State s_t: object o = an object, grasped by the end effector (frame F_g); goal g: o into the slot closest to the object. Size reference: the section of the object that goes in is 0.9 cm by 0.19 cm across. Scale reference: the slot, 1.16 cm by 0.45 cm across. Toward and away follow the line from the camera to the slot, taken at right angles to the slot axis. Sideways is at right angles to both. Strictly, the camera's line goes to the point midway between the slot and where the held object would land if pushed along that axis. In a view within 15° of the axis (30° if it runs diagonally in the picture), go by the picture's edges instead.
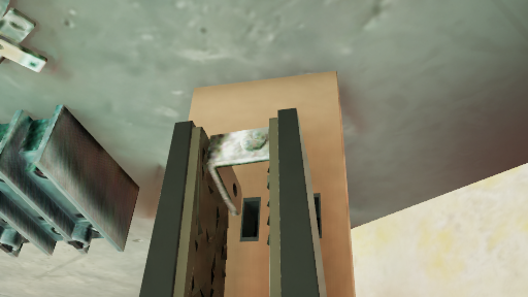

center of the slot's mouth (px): (250, 218)
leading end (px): (238, 204)
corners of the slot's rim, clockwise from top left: (244, 201), (259, 200), (257, 236), (241, 237)
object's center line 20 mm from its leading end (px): (214, 154)
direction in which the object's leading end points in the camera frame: [0.23, 0.67, 0.71]
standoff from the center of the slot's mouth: 15.1 mm
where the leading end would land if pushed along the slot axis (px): (251, 228)

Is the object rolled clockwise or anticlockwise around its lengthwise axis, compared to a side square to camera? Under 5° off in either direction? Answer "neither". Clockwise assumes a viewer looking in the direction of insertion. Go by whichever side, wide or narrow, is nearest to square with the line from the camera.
clockwise

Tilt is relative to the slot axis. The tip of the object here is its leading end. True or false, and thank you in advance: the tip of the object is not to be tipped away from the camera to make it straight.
False

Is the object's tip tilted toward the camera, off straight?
Yes.

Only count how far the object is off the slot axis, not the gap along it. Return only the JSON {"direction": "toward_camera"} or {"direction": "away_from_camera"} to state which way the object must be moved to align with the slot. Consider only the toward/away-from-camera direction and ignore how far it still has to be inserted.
{"direction": "away_from_camera"}
